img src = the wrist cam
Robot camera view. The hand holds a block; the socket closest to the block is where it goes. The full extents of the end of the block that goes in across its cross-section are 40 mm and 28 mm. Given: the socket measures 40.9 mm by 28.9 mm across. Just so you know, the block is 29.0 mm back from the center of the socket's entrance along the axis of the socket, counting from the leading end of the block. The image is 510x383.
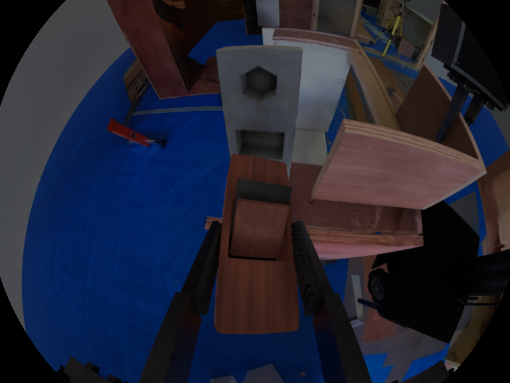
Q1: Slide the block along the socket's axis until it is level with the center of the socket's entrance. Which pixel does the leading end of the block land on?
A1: (260, 147)

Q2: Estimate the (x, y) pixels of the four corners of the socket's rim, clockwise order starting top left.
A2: (235, 129), (284, 132), (282, 159), (238, 156)

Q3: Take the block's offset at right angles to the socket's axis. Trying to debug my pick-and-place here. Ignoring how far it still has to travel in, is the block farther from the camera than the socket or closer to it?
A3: Farther

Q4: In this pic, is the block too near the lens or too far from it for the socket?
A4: Too far

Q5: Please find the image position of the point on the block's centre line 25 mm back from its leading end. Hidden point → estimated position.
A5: (254, 198)

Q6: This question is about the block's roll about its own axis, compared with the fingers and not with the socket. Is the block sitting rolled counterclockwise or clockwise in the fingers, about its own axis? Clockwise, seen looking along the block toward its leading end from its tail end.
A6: clockwise

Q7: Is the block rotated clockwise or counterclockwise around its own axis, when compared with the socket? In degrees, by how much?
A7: 15° clockwise

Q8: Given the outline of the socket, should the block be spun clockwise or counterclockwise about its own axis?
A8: counterclockwise

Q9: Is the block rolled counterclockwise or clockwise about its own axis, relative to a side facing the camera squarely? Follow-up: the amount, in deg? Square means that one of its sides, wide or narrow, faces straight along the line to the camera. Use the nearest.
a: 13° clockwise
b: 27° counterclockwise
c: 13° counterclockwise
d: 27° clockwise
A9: a

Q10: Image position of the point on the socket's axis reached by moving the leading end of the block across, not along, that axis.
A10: (254, 167)

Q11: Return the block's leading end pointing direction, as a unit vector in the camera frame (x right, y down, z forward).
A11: [0.01, -0.82, 0.58]

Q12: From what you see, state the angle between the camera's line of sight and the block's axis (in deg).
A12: 48

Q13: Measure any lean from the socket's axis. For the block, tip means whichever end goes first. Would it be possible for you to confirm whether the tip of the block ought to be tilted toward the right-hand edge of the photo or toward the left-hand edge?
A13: It ought to be tilted toward the right-hand edge.

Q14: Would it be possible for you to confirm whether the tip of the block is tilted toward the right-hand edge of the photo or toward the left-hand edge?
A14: It is tilted toward the left-hand edge.

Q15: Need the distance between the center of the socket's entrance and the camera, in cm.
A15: 16.1 cm

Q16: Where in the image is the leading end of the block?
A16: (254, 170)

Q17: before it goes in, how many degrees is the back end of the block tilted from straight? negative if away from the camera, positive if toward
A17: -3°

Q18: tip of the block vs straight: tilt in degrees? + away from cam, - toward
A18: -3°

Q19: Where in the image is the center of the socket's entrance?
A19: (259, 144)
